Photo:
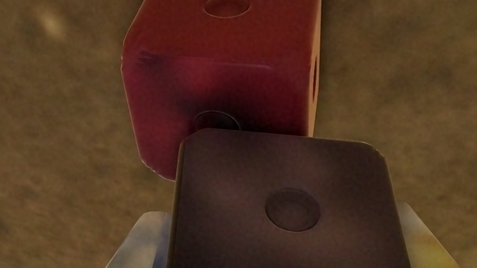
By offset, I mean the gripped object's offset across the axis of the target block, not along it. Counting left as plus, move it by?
12.7 mm
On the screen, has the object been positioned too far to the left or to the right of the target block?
It has been positioned too far to the right.
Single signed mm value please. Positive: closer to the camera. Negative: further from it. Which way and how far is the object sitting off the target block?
-10.8
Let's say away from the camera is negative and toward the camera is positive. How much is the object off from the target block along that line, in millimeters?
-10.8 mm
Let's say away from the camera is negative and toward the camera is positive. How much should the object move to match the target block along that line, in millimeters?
+10.8 mm
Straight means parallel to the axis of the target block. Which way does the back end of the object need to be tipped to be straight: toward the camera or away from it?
The back end needs to be tipped away from the camera.
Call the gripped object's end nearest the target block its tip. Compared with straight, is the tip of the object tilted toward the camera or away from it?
The tip is tilted 2° away from the camera.
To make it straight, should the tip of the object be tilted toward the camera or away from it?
The tip should be tilted 2° toward the camera.
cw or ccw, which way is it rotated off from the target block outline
cw
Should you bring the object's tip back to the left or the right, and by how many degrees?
The right, 9°
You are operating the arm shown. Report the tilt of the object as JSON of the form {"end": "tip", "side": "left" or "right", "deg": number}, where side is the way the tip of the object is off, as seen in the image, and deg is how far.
{"end": "tip", "side": "left", "deg": 9}
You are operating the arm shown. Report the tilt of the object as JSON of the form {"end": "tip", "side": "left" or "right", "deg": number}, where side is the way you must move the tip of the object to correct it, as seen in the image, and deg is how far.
{"end": "tip", "side": "right", "deg": 9}
